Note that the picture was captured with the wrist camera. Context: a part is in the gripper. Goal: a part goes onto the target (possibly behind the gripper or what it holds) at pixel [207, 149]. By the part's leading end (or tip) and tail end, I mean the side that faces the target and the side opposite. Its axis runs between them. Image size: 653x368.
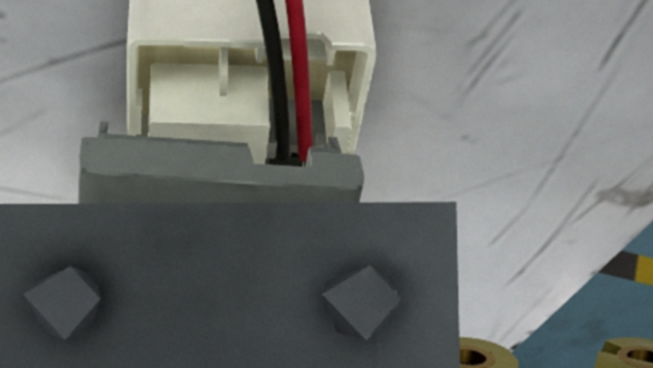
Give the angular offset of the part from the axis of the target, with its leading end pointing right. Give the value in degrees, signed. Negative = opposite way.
0
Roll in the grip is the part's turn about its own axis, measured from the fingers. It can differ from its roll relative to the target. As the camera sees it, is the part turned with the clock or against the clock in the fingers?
with
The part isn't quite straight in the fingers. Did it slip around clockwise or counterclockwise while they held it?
It slipped around clockwise, 5 degrees.
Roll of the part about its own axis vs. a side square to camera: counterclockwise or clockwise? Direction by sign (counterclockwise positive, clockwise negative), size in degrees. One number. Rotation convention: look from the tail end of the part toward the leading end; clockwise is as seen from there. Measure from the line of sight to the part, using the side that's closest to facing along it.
-6
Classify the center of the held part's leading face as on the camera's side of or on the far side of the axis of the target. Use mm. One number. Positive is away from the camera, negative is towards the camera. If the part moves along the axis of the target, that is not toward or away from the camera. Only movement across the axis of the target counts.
-6
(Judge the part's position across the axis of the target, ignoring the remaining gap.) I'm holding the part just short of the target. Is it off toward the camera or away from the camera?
It's off toward the camera.
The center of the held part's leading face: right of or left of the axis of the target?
right
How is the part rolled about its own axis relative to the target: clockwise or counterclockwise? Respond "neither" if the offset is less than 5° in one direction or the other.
neither
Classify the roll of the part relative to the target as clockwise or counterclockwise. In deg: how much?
3° clockwise
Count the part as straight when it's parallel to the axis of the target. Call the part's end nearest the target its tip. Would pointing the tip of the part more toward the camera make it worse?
No
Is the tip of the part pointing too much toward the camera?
No
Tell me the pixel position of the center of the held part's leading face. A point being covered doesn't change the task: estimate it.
(212, 183)
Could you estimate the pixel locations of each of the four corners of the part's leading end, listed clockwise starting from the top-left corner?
(100, 118), (336, 133), (314, 243), (96, 229)
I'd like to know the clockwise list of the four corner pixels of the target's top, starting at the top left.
(147, 121), (270, 124), (263, 176), (147, 174)
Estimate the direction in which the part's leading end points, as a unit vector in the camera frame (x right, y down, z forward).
[0.02, -0.64, 0.77]
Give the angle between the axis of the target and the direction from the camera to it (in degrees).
47
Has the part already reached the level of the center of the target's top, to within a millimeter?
no
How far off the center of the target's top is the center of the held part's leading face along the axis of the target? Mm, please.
12 mm
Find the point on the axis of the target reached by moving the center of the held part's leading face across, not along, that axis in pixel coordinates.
(207, 206)
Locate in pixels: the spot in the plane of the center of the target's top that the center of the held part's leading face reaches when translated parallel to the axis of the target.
(211, 125)
